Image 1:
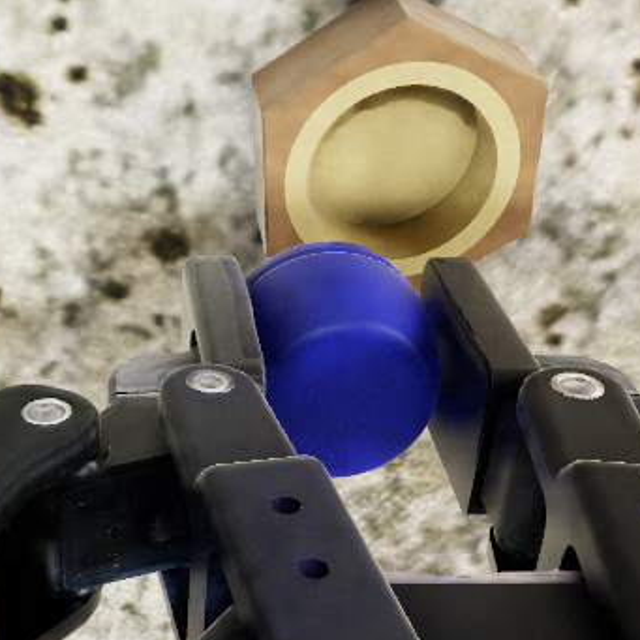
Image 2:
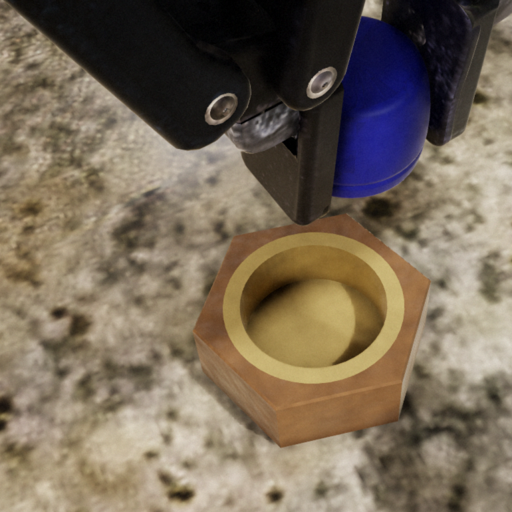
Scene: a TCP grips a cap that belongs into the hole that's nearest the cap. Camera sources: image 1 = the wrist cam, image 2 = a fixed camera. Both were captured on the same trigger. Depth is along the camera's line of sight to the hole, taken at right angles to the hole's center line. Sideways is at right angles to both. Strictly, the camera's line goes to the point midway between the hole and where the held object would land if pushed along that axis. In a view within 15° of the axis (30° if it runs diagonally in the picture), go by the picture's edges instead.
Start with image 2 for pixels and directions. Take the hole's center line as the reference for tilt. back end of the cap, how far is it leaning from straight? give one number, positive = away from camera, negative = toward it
-4°
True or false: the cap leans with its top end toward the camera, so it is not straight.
True
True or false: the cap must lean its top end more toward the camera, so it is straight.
False
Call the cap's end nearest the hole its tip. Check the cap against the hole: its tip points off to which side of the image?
Left
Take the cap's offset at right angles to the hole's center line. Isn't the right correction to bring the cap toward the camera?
Yes
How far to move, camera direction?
19.1 mm toward the camera.
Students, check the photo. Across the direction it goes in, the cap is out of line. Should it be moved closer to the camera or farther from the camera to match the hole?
Closer
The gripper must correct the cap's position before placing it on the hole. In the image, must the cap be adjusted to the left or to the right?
To the left
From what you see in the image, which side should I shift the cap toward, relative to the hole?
The left
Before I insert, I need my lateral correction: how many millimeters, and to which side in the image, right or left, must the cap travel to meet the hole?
8.0 mm, left
